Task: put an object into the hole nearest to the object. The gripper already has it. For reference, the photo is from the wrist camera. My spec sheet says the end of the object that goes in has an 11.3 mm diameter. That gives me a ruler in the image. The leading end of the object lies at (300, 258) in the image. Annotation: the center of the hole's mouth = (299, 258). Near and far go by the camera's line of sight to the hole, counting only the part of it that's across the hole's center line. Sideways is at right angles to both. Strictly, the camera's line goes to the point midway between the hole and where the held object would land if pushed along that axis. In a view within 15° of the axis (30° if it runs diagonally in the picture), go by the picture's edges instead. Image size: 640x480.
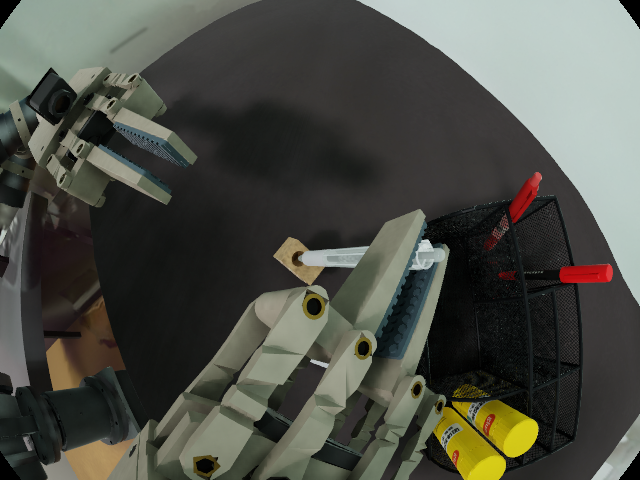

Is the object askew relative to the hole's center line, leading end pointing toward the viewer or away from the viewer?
away
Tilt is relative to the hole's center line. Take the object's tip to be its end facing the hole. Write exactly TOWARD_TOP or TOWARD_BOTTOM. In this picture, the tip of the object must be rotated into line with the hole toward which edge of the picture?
TOWARD_TOP
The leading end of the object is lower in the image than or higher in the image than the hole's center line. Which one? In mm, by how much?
higher, 0.7 mm
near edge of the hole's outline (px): (292, 255)
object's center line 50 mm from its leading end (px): (326, 258)
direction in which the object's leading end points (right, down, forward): [-0.42, 0.07, 0.90]
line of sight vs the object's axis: 21 deg
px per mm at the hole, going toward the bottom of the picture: 1.2
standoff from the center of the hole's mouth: 2.2 mm
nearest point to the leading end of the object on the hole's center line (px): (300, 259)
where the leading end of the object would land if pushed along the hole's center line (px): (299, 257)
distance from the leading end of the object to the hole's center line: 0.8 mm
